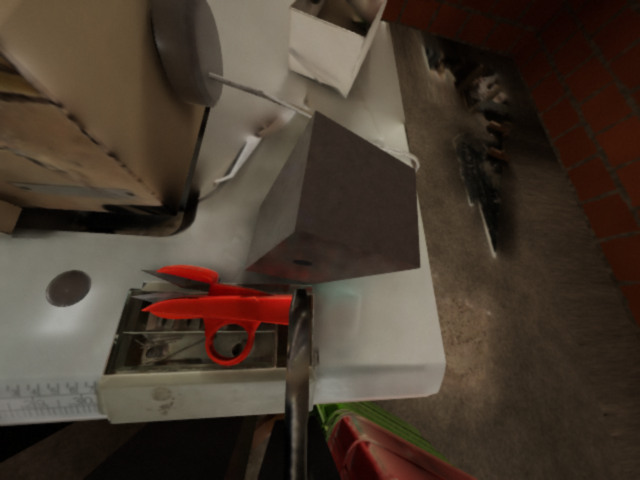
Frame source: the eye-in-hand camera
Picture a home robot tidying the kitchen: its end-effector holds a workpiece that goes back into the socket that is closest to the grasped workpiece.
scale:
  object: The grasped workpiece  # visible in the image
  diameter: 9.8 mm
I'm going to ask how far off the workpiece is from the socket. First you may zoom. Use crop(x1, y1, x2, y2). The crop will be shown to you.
crop(210, 240, 370, 400)
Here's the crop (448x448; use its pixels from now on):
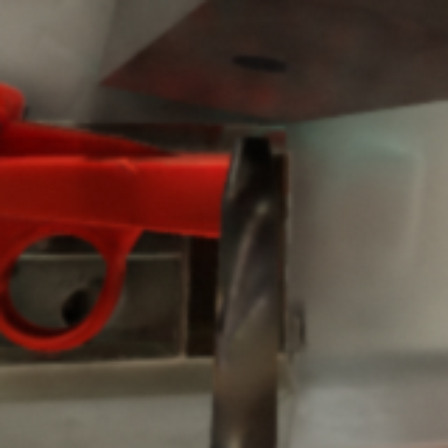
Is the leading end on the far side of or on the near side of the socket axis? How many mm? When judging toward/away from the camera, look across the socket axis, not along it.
Can't tell exactly from this view: probably between 0.0 mm and 10.0 mm to the far side. A closer look or another angle would help.
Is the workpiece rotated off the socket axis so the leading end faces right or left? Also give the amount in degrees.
Left, 7°
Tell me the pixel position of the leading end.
[251, 139]
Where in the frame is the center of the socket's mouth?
[261, 64]
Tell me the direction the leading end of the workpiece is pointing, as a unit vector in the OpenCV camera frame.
[-0.01, -0.94, 0.34]
